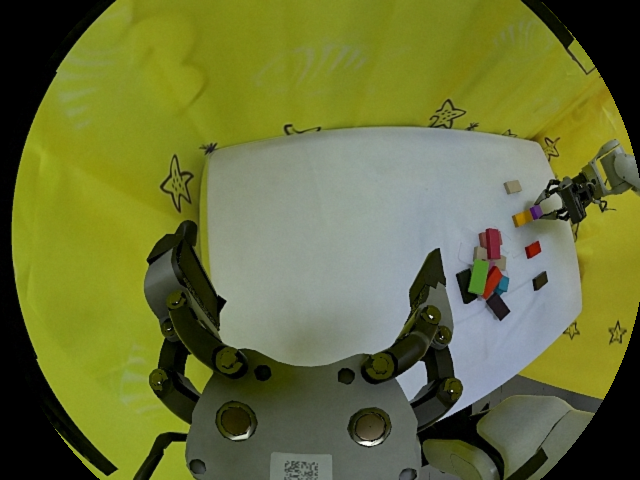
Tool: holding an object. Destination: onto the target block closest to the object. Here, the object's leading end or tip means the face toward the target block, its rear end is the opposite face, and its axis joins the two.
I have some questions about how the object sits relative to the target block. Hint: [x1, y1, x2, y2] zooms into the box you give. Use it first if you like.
[480, 170, 580, 270]
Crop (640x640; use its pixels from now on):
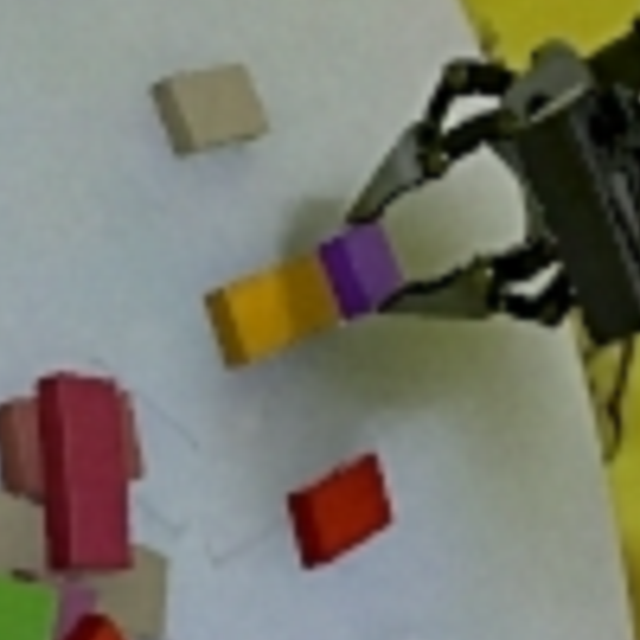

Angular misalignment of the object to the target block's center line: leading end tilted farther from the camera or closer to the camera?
Closer

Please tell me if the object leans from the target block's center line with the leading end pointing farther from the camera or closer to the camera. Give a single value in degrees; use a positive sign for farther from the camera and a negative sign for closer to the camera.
-13
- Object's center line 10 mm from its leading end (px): (369, 261)
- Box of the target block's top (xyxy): [223, 244, 356, 364]

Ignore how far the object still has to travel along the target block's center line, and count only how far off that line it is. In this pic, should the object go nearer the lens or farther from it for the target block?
Nearer
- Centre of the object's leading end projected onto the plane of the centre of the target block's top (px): (313, 286)
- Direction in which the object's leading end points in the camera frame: [-0.23, 0.28, 0.93]

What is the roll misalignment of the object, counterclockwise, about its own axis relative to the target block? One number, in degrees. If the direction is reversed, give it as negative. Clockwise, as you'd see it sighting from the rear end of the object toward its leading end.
4

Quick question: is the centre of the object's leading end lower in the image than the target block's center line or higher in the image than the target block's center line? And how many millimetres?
Hard to tell from this view: probably between 7.0 mm higher and 4.0 mm lower. A closer look or another angle would help.

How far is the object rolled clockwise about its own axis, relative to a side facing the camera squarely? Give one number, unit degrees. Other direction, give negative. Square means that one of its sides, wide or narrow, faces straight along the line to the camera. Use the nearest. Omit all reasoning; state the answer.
-3
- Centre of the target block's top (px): (293, 301)
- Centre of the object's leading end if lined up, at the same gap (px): (329, 286)
